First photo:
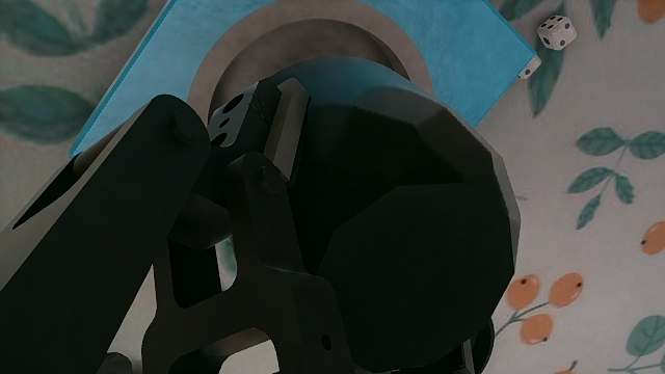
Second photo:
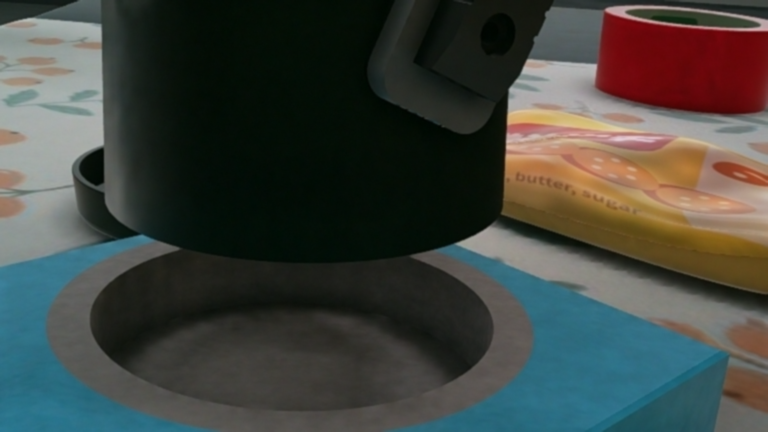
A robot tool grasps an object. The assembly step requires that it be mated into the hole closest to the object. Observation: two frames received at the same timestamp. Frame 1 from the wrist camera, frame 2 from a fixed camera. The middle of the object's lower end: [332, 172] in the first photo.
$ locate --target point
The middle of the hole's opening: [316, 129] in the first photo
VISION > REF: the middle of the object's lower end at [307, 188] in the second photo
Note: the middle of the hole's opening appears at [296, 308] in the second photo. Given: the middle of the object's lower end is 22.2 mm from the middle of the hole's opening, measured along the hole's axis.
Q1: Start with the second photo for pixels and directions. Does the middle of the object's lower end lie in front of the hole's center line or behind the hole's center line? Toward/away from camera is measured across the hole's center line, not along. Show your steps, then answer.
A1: The second photo: leading end at [307, 188], hole at [296, 308]
The first photo: leading end at [332, 172], hole at [316, 129]
Let g be the gap along the axis, d the offset away from the second photo's camera, and s the offset to the right in the second photo
s ≈ 1.3 mm
In the second photo it looks 23.3 mm out along the axis: 0.91 g + 0.42 d = 23.3
In the first photo it looks 14.4 mm out along the axis: 0.38 g + 0.84 d - 0.38 s = 14.4
Solving: g = 22.0 mm, d = 7.8 mm
Final answer: behind
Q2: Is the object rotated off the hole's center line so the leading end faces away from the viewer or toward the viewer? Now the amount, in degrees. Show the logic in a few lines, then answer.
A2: Leading end at [307, 188]
30 mm back along its center line: [309, 34]
If it were straight, that would be at [314, 34]
The difference has a component of 0.1 px toward the viewer
At about 0.84 px/mm, that's 0.1 / 0.84 = 0.1 mm
Its rear end leans asin(0.1 / 30) = 0° that way
Final answer: 0 degrees
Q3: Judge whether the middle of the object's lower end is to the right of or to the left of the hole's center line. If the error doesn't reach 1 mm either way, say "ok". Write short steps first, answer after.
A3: Leading end at [307, 188], hole at [296, 308]
Gap along the axis ≈ 22.2 mm
Pushed straight in, it lands at [302, 292]
Its miss has a component of 6.3 px to the right
Scale that way ≈ 5.03 px/mm
Offset = 6.3 / 5.03 = 1.3 mm
Final answer: right
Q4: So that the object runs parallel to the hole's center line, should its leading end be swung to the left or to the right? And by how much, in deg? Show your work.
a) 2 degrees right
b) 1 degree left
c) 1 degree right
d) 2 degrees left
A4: Leading end at [307, 188]
30 mm back along its center line: [309, 34]
If it were straight, that would be at [314, 34]
The difference has a component of 4.4 px to the left
At about 5.41 px/mm, that's 4.4 / 5.41 = 0.8 mm
Its rear end leans asin(0.8 / 30) = 2° that way, so its leading end points to the right
Final answer: d
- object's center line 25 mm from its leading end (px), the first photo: [356, 204]
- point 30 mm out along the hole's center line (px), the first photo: [338, 159]
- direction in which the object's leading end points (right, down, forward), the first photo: [-0.28, -0.39, 0.88]
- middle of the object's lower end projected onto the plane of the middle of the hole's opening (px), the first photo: [317, 150]
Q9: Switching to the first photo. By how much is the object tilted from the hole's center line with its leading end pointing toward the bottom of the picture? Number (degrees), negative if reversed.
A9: 1
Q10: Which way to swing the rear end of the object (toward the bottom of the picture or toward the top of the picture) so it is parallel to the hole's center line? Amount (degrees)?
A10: down, 1 degree
